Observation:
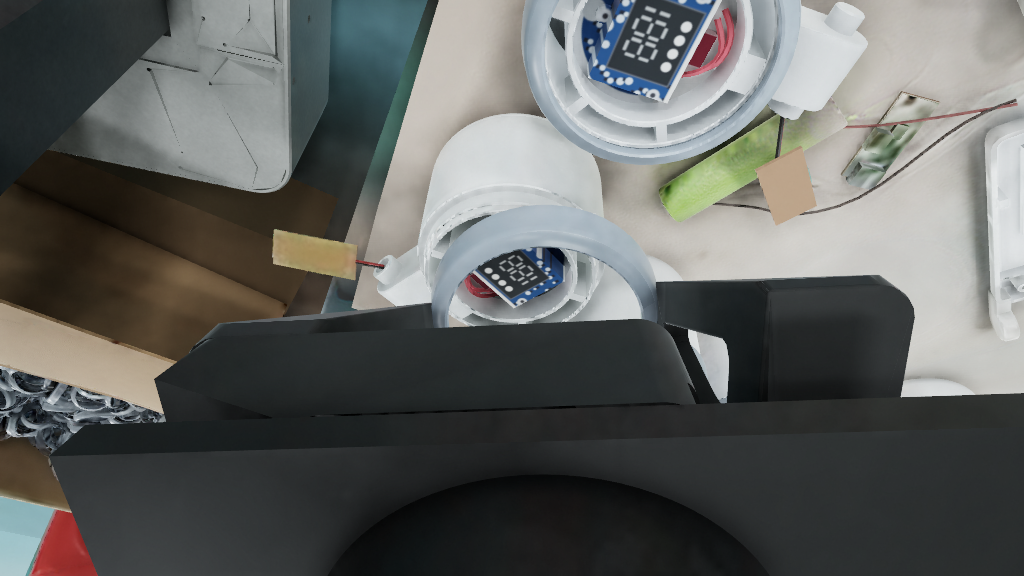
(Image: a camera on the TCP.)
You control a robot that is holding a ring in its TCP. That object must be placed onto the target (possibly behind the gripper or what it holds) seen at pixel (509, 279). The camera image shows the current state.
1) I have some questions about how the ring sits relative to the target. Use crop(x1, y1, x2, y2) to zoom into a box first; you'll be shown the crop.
crop(320, 90, 720, 490)
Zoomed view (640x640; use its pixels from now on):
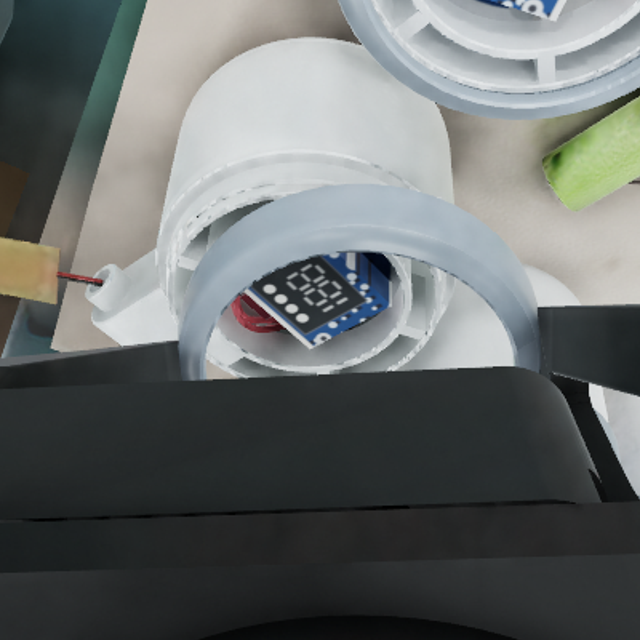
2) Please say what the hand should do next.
Tilt the ring's rear end 9° away from the viewer, pivoting on its leading end. Shift the ring 0.0099 m to the left and 0.0089 m away from the viewer. Then guide it straight on.
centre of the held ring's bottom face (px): [358, 340]
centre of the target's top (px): [303, 302]
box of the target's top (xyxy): [166, 193, 441, 392]
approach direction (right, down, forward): [0.04, -0.70, 0.71]
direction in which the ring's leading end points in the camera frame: [0.04, -0.59, 0.81]
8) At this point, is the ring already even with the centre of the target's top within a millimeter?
no
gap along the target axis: 0.0178 m
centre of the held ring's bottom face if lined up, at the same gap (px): [299, 373]
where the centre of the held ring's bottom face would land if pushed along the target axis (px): [358, 268]
